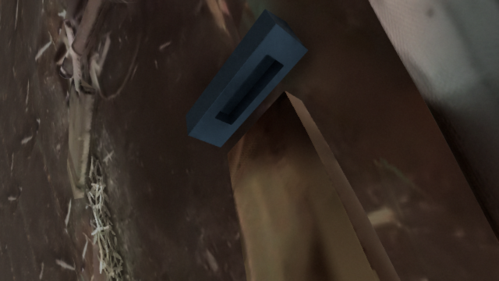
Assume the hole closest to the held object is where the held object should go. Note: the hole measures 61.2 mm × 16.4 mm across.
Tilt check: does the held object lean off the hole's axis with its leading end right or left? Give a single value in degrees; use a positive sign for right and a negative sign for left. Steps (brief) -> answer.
Leading end at [261, 128]
50 mm back along its center line: [278, 192]
If it were straight, that would be at [287, 194]
The difference has a component of 7.4 px left
At about 2.02 px/mm, that's 7.4 / 2.02 = 3.7 mm
Its rear end leans asin(3.7 / 50) = 4° that way, so its leading end points right
=> 4

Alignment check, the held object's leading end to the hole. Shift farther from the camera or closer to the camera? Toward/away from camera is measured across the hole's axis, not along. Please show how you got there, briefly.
Leading end at [261, 128], hole at [247, 92]
Gap along the axis ≈ 36.0 mm
Pushed straight in, it lands at [248, 95]
Its miss has a component of 2.7 px farther from the camera
Scale that way ≈ 1.12 px/mm
Offset = 2.7 / 1.12 = 2.4 mm
=> closer

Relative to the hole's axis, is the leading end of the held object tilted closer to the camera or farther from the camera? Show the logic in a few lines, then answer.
If it were straight, the held object would be seen about 45° from end-on
It's seen about 40° from end-on
Its rear end leans 45 - 40 = 5° closer to the camera, so its leading end points farther from the camera
=> farther
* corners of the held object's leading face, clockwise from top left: [283, 88], [301, 99], [243, 160], [226, 153]
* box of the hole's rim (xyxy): [214, 53, 284, 125]
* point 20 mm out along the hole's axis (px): [254, 110]
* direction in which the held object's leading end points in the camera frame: [-0.13, -0.66, 0.74]
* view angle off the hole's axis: 37°
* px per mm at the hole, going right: 1.4
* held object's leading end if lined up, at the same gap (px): [260, 125]
